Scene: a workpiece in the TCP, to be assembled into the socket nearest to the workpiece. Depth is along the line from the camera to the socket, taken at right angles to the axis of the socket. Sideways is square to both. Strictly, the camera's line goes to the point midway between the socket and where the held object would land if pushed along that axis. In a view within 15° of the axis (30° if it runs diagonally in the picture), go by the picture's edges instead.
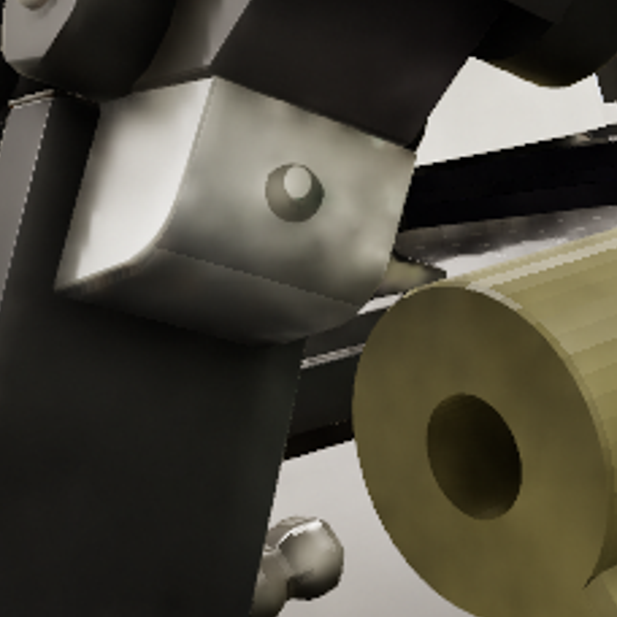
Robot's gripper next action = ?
Swing the workpiece's back end 4° toward the top of the picture and 6° nearer to the camera, pivoting on its leading end. Move the workpiece 1.9 mm toward the top of the picture. Then slide it straight in.
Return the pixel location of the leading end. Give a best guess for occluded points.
(325,545)
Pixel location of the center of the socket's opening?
(473,457)
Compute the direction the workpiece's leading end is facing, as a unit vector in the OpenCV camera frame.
[0.63, -0.30, 0.72]
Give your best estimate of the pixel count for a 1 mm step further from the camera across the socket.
8.2
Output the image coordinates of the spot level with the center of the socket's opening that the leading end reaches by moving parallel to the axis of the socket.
(475,481)
